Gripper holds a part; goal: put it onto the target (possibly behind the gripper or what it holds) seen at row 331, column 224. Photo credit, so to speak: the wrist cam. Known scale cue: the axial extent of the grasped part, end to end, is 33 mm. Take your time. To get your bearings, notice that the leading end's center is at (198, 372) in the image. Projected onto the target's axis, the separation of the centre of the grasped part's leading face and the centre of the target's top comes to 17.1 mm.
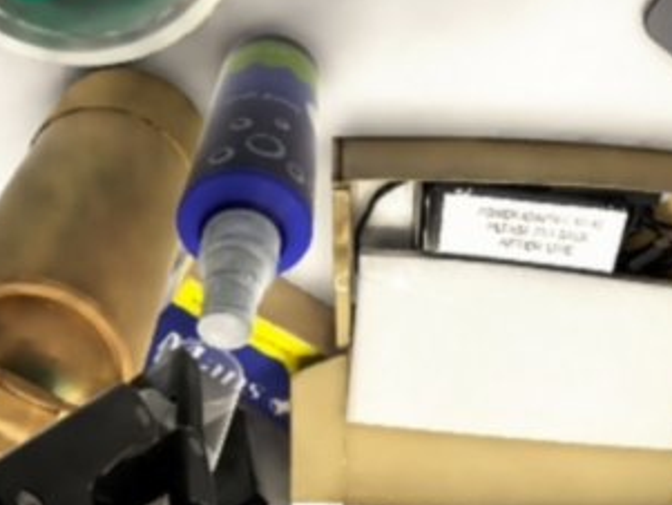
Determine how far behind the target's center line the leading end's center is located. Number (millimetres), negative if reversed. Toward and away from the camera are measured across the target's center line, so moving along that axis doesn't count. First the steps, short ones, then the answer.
Leading end at (198, 372), target at (224, 331)
Gap along the axis ≈ 17.1 mm
Pushed straight on, it lands at (207, 331)
Its miss has a component of 3.3 px away from the viewer
Scale that way ≈ 2.15 px/mm
Offset = 3.3 / 2.15 = 1.5 mm
Answer: 1.5
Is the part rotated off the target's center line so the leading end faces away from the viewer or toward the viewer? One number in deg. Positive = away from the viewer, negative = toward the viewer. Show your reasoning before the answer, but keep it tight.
Leading end at (198, 372)
10 mm back along its center line: (192, 396)
If it were straight, that would be at (192, 398)
The difference has a component of 1.5 px toward the viewer
At about 2.06 px/mm, that's 1.5 / 2.06 = 0.7 mm
Its rear end leans asin(0.7 / 10) = 4° that way, so its leading end points away from the viewer
Answer: 4
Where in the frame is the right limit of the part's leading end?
(243, 382)
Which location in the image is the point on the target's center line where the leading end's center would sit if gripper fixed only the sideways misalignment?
(215, 372)
